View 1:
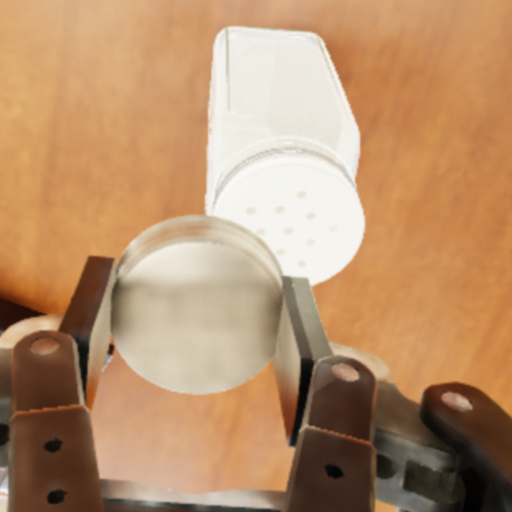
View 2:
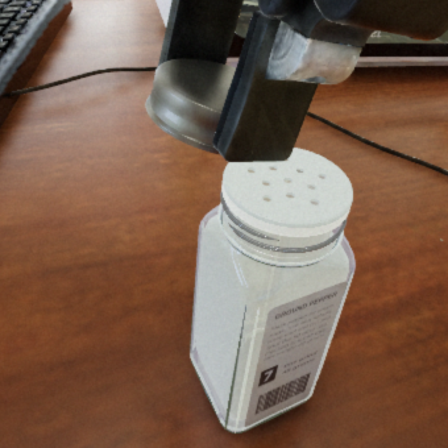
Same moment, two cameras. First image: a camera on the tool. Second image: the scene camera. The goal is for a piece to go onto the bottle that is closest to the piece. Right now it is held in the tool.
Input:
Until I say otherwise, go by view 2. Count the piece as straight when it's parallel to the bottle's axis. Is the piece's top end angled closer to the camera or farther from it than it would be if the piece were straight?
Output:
It's angled farther from the camera.
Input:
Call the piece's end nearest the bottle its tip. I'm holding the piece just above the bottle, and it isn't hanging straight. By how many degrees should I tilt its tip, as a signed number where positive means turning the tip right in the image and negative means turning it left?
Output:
10°
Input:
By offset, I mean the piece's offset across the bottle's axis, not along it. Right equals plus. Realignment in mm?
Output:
23.9 mm
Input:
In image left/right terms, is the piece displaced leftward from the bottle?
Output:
Yes
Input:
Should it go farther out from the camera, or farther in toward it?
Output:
Farther in toward the camera, 10.9 mm.
